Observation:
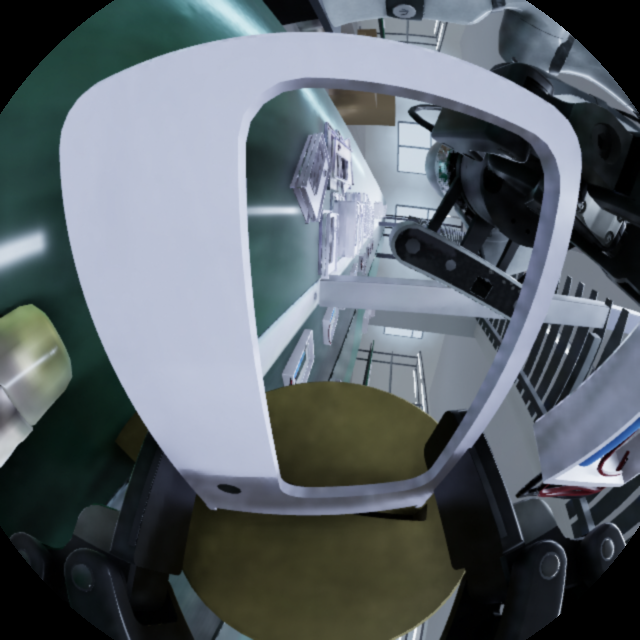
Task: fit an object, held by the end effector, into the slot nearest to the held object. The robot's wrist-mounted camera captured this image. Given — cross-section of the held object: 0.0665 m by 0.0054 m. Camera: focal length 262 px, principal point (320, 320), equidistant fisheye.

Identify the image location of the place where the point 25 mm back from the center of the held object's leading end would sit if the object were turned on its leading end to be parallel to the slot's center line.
(311, 486)
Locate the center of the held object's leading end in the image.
(316, 510)
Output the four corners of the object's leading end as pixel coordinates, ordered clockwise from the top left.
(212, 495), (417, 493), (421, 506), (209, 509)
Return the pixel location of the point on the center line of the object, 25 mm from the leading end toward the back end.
(318, 478)
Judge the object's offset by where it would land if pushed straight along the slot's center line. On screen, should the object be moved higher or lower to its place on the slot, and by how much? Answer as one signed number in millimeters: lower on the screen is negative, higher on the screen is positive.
+4.4 mm
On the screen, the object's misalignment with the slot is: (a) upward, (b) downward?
(b) downward
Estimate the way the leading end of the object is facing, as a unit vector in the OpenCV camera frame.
[-0.03, 0.86, 0.51]
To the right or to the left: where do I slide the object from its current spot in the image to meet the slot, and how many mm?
To the right, 2.2 mm
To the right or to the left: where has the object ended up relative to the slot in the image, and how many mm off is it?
To the left, 2.2 mm
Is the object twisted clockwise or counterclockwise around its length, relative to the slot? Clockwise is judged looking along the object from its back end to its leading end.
counterclockwise
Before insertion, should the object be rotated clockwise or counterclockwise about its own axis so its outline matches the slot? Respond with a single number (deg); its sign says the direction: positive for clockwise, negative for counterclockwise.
+16
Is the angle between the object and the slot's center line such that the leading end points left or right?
left
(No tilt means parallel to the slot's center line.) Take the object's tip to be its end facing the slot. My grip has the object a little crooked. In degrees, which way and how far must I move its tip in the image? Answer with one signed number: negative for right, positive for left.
-3°
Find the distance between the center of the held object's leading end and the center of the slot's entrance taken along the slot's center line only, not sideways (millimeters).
2.5
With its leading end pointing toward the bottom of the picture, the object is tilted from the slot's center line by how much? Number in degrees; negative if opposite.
+4
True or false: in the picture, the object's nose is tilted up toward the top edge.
False
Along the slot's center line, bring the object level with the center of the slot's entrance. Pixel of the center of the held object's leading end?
(316, 512)
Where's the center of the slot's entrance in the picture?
(323, 499)
